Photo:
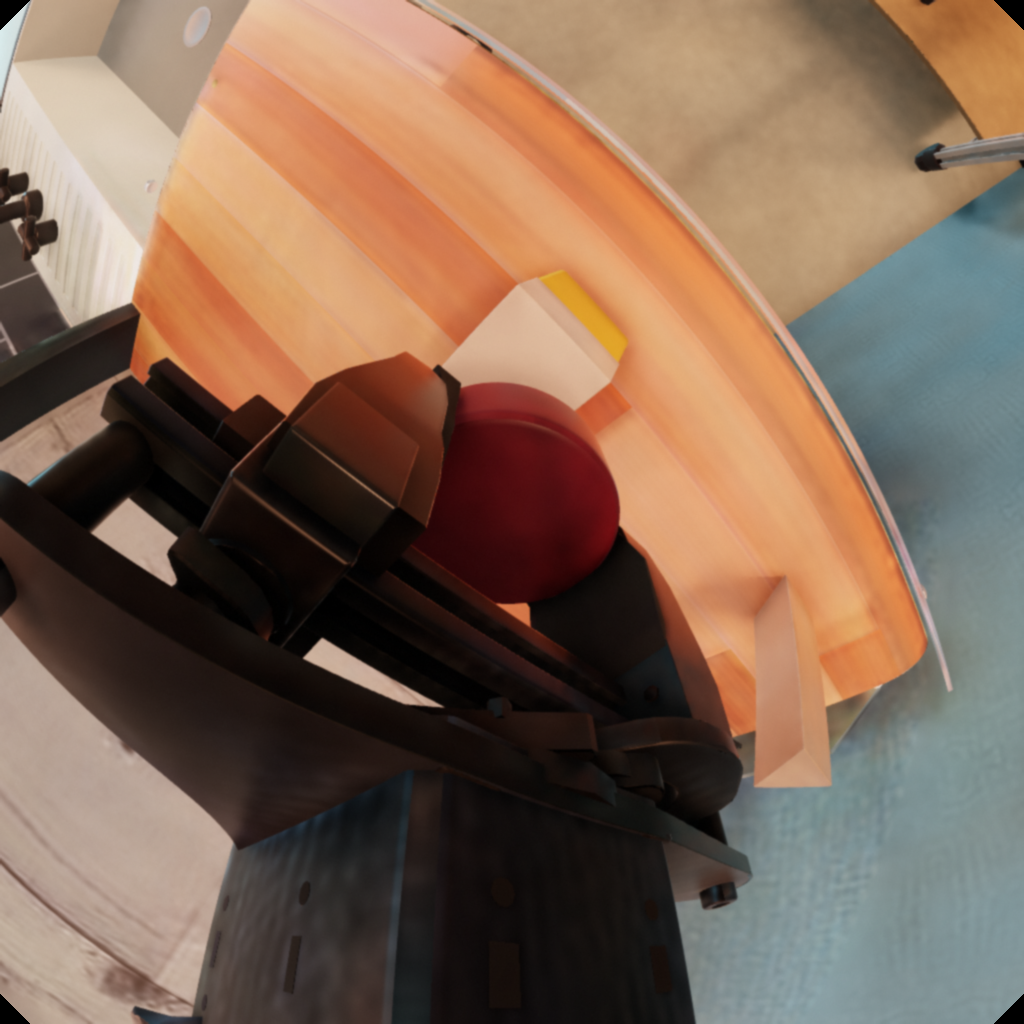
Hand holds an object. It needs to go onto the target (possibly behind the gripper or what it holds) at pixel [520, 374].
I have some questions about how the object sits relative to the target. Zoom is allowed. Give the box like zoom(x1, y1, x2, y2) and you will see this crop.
zoom(290, 80, 800, 590)
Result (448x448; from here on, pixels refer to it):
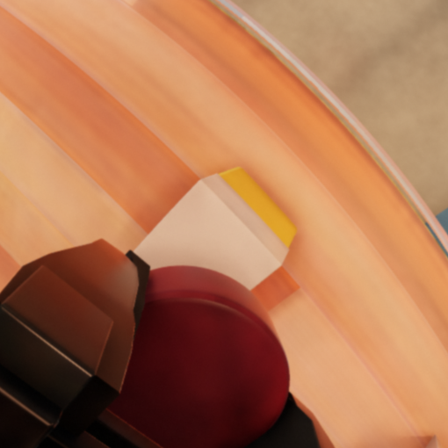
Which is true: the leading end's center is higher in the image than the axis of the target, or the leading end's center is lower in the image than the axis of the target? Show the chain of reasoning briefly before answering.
Leading end at (184, 349), target at (202, 258)
Gap along the axis ≈ 22.6 mm
Pushed straight on, it lands at (214, 308)
Its miss has a component of 48.5 px toward the bottom of the picture
Scale that way ≈ 3.54 px/mm
Offset = 48.5 / 3.54 = 13.7 mm
So: lower
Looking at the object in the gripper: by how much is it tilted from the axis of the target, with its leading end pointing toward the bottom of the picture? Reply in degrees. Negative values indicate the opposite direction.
-1
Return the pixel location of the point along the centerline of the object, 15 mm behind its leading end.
(179, 389)
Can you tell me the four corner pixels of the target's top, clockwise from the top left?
(200, 178), (283, 265), (203, 329), (129, 253)
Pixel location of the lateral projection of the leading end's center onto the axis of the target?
(167, 290)
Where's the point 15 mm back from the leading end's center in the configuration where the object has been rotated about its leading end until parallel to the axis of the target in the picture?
(157, 386)
